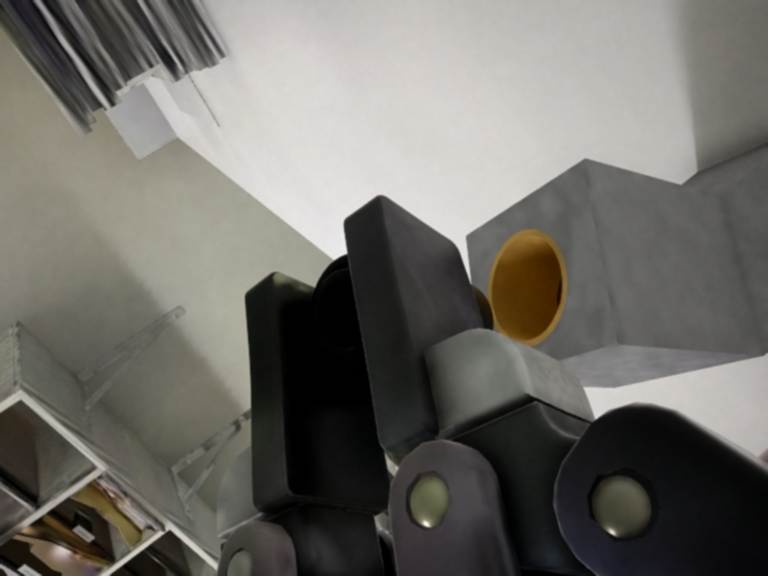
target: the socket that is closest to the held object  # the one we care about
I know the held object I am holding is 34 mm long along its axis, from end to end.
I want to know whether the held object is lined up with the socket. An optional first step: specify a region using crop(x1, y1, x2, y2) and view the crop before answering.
crop(260, 120, 680, 540)
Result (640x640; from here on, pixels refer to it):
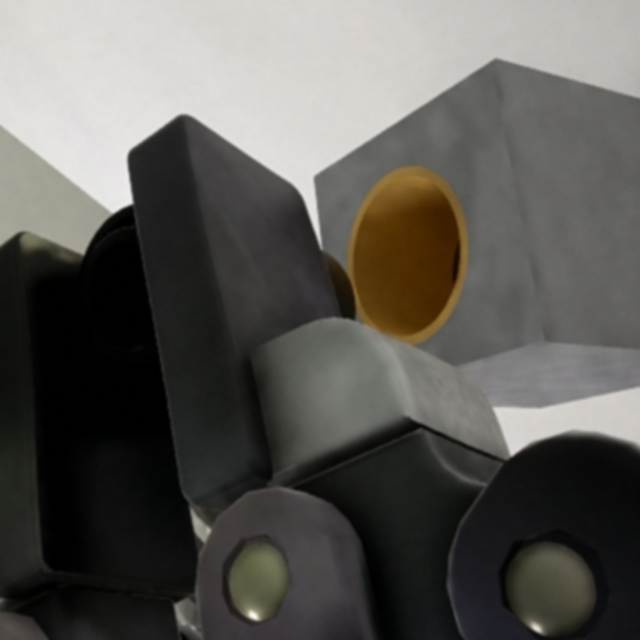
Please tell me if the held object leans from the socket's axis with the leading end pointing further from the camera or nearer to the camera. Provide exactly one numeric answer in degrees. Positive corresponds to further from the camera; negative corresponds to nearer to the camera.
23
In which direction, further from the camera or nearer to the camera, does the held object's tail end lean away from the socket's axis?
nearer
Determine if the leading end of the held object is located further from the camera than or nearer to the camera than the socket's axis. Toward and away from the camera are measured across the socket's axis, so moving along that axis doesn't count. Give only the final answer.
nearer
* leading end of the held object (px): (301, 309)
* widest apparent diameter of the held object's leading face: 129 px
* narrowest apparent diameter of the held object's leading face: 108 px
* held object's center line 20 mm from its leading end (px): (208, 300)
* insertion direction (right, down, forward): [0.88, 0.10, 0.47]
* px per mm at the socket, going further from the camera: 4.9
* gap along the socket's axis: 17 mm
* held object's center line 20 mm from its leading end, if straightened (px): (164, 297)
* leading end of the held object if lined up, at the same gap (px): (304, 243)
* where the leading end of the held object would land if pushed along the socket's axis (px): (400, 317)
